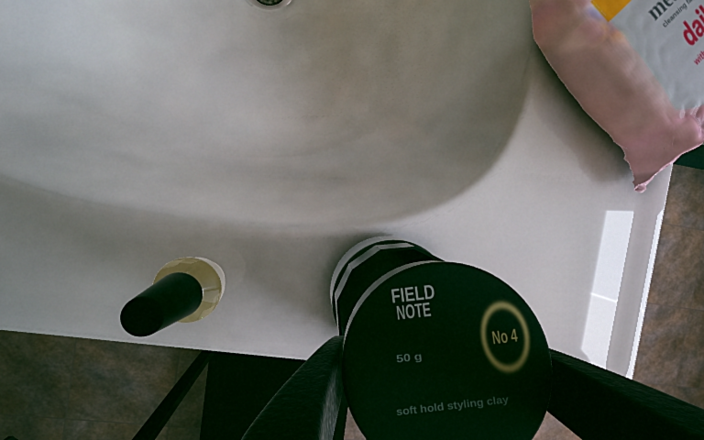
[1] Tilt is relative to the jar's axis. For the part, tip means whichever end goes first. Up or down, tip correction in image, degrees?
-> Up 9°
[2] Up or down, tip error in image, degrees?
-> Down 9°
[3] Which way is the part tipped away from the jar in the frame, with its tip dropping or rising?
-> dropping
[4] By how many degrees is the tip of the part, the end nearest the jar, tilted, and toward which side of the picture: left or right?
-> 6° to the right
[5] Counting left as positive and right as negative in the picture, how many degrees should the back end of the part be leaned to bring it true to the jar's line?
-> -6°
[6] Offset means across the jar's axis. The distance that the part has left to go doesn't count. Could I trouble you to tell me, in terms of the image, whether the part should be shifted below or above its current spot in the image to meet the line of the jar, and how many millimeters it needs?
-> Above, 6.2 mm
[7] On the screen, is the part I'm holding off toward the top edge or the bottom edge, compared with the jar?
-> bottom
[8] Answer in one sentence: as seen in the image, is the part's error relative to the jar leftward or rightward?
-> Its error is rightward.
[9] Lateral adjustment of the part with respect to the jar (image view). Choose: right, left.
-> Left
